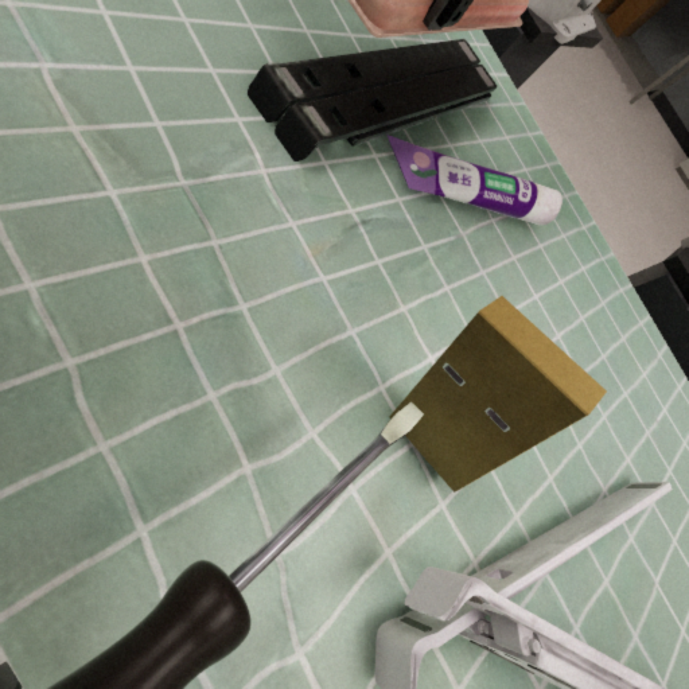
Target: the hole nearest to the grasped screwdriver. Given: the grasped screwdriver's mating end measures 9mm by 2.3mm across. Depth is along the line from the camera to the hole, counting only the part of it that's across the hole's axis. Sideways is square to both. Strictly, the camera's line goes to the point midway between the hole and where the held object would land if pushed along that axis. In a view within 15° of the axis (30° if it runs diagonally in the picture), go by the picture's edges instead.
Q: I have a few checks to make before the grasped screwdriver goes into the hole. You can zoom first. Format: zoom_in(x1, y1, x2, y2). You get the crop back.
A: zoom_in(340, 340, 480, 480)
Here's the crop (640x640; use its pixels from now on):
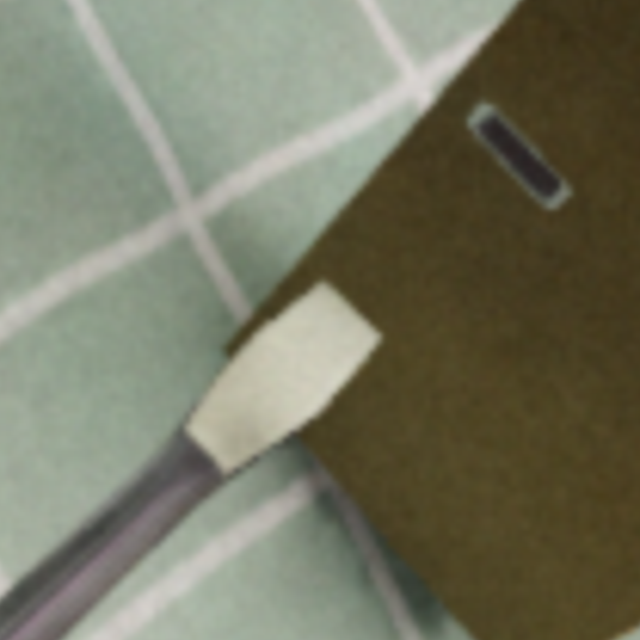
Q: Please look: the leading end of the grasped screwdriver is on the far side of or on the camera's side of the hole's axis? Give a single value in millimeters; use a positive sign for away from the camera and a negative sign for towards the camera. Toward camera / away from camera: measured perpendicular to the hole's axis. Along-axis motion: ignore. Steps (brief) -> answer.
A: Leading end at (350, 311), hole at (518, 156)
Gap along the axis ≈ 27.3 mm
Pushed straight in, it lands at (513, 181)
Its miss has a component of 19.8 px away from the camera
Scale that way ≈ 6.73 px/mm
Offset = 19.8 / 6.73 = 2.9 mm
So: 2.9
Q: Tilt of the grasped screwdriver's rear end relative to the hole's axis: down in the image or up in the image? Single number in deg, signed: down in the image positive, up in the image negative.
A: 4
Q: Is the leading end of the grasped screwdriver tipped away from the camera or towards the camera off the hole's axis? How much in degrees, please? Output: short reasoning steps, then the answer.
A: If it were straight, the grasped screwdriver would be seen about 53° from end-on
It's seen about 47° from end-on
Its rear end leans 53 - 47 = 6° towards the camera, so its leading end points away from the camera
So: away, 6°
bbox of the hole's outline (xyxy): [472, 107, 565, 204]
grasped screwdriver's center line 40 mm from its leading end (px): (96, 556)
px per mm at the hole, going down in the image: 9.9
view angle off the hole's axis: 46°
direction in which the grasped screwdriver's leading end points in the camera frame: [0.64, -0.40, 0.66]
